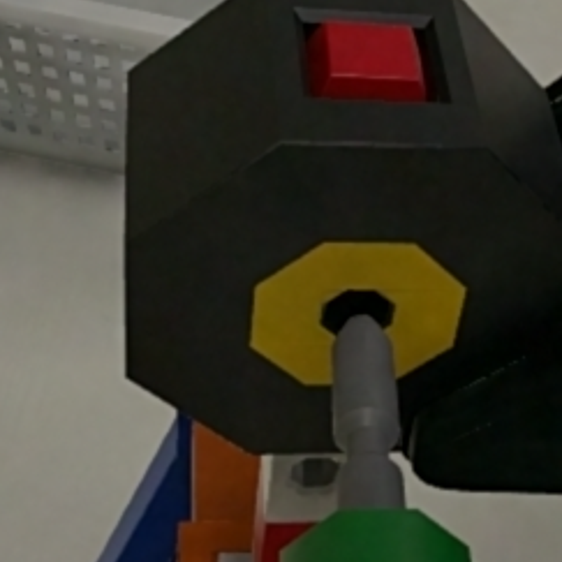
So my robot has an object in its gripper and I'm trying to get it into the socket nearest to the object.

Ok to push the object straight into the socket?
Not yet. Swing the object's rear end 3 deg right and 11 deg away from the camera, pivoting on its leading end. Move the object 0.0066 m away from the camera. Then push it straight in.

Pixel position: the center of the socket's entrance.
[358, 316]

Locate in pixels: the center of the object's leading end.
[360, 325]

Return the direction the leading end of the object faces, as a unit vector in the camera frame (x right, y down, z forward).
[-0.12, -0.59, 0.80]

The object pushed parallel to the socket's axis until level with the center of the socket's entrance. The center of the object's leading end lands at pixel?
[353, 273]

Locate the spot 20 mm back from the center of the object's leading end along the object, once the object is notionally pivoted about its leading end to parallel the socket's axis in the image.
[383, 488]
